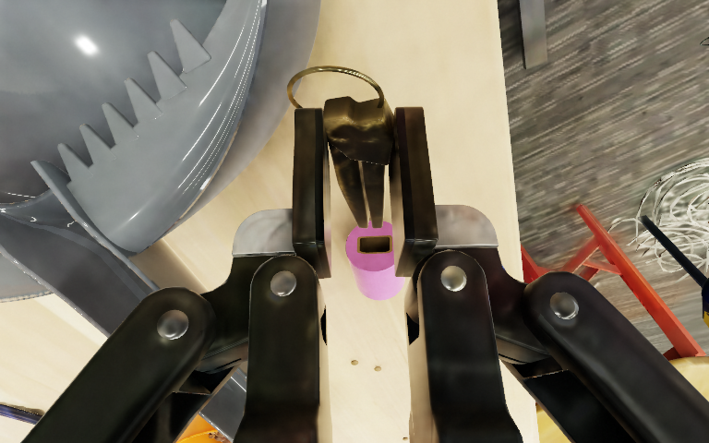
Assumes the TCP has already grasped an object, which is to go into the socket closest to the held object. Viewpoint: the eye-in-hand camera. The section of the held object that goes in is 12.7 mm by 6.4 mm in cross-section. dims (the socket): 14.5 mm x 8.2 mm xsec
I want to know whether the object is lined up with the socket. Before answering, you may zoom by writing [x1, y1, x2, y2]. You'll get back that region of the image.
[270, 110, 500, 340]
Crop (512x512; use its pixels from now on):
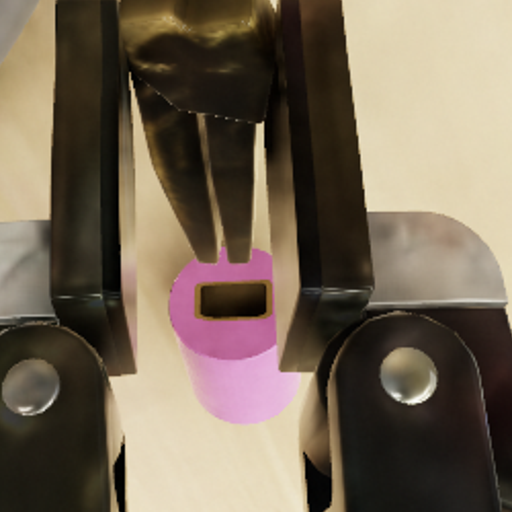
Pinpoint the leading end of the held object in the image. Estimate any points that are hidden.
(223, 250)
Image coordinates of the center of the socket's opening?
(233, 300)
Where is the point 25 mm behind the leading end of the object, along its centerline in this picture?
(212, 180)
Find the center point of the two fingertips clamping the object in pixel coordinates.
(199, 48)
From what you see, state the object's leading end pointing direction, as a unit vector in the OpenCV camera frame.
[0.11, 0.42, 0.90]
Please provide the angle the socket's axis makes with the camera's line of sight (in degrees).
29°
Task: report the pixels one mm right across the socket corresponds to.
4.6
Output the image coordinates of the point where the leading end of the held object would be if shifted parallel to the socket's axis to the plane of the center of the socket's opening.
(237, 331)
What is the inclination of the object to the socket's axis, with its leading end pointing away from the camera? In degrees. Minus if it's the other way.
7
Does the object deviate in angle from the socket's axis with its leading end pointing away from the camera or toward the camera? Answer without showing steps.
away
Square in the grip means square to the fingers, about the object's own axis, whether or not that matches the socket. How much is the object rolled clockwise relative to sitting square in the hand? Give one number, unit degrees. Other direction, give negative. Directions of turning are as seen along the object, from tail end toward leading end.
9
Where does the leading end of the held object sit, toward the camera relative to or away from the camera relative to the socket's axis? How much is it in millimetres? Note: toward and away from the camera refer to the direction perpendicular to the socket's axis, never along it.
toward, 7.4 mm
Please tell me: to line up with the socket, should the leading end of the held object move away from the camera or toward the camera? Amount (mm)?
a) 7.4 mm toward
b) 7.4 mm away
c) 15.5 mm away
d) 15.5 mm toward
b
